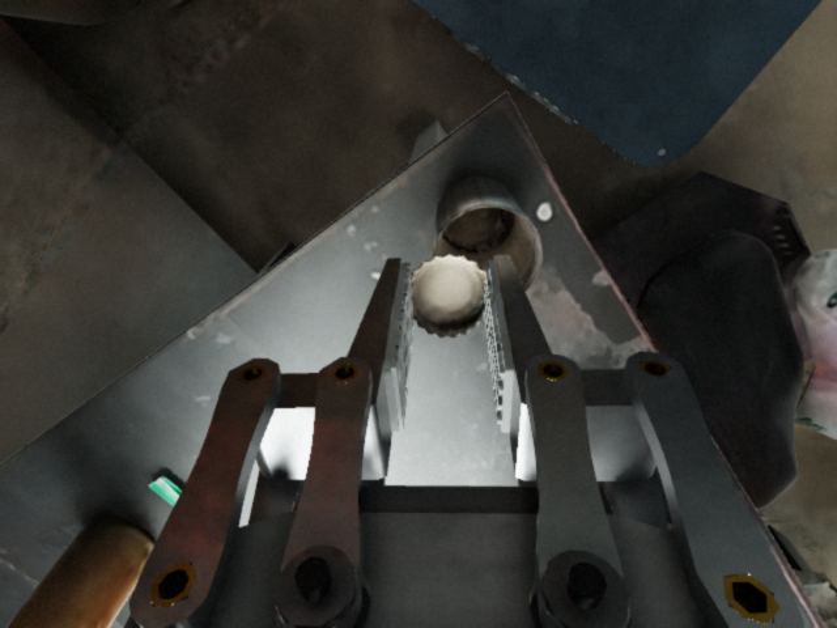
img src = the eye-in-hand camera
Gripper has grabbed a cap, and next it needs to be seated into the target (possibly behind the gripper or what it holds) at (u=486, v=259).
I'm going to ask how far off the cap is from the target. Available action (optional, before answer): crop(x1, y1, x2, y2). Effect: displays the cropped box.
crop(280, 130, 620, 470)
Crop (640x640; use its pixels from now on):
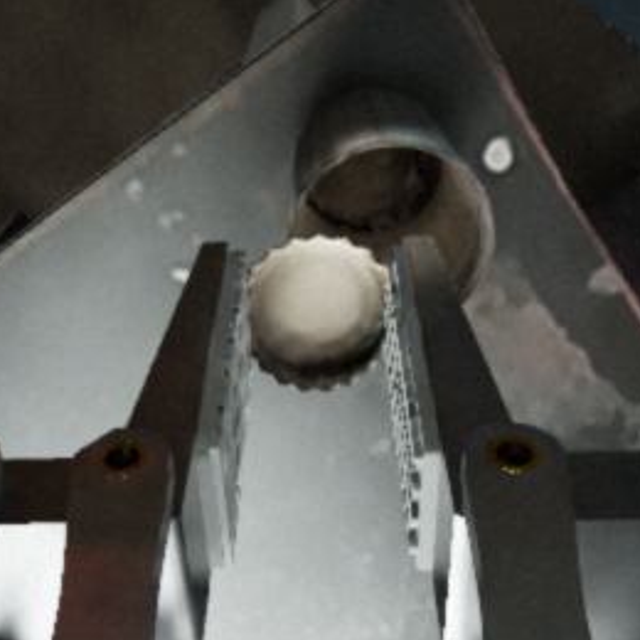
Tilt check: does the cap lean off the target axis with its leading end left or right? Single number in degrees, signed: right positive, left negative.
+1
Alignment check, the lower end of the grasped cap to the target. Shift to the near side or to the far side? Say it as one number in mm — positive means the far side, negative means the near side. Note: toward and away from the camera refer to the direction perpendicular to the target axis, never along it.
-6.2
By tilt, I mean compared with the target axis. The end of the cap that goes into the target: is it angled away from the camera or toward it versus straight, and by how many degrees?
Away from the camera, 4°
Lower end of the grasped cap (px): (317, 304)
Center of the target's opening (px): (389, 243)
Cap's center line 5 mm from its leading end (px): (317, 314)
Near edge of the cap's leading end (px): (306, 236)
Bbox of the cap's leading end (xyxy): [247, 235, 388, 368]
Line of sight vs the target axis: 21°
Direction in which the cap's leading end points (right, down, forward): [0.06, -0.40, 0.92]
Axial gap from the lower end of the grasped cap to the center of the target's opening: 7.9 mm
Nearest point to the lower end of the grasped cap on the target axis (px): (394, 260)
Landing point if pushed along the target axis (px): (316, 286)
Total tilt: 4°
